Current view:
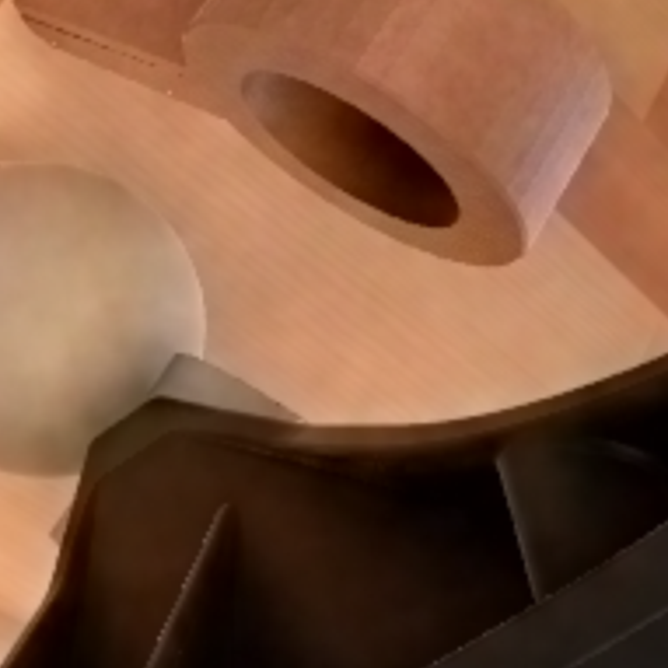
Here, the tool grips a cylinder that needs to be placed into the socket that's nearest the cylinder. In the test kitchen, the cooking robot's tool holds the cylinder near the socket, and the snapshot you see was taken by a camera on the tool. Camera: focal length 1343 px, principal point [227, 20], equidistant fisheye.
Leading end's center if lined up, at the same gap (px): [204, 363]
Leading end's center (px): [271, 416]
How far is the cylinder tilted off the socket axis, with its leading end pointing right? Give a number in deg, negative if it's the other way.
0
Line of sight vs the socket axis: 73 degrees
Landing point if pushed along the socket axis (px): [406, 210]
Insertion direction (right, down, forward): [0.56, -0.76, 0.33]
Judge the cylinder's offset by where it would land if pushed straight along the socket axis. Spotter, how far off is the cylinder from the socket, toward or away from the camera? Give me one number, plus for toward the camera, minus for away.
-7.2 mm
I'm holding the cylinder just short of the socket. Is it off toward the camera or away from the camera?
It's off away from the camera.
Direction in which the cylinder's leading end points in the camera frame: [0.55, -0.76, 0.35]
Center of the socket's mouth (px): [348, 152]
